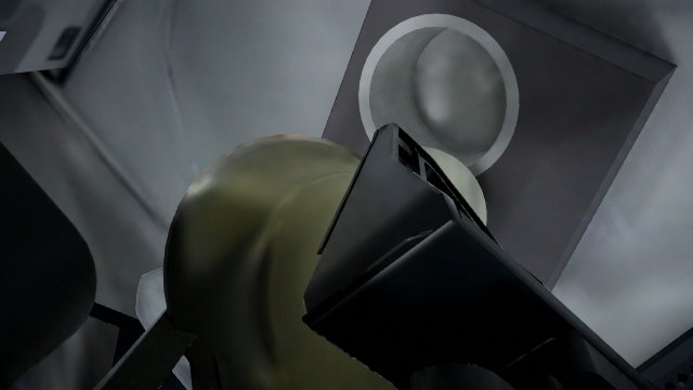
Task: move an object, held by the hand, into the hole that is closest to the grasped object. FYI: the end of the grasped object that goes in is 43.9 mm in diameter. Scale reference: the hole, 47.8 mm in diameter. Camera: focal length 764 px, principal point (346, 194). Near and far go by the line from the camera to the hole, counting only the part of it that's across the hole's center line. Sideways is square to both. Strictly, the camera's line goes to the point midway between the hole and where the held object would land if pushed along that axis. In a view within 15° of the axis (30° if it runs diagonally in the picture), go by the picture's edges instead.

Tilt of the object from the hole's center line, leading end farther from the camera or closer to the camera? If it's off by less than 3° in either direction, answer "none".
farther

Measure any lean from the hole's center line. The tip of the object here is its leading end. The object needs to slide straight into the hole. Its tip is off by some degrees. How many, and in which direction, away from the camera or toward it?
10 degrees, away from the camera.

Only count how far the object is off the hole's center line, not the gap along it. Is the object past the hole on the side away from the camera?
Yes

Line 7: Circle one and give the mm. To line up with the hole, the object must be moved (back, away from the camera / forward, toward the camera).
Forward, toward the camera, 17.3 mm

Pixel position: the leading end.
(419, 214)

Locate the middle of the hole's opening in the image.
(434, 101)

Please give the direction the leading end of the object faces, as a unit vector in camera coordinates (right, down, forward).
[0.34, -0.13, 0.93]

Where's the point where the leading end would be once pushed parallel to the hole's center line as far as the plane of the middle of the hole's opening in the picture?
(432, 205)

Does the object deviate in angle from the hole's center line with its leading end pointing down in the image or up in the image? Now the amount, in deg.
down, 2°

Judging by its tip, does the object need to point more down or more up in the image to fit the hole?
up

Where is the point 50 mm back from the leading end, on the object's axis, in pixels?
(370, 243)

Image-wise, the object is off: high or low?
Low

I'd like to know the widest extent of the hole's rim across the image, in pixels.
147 px

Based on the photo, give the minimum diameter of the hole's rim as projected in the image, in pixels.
136 px

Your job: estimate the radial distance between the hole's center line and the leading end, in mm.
35.2 mm
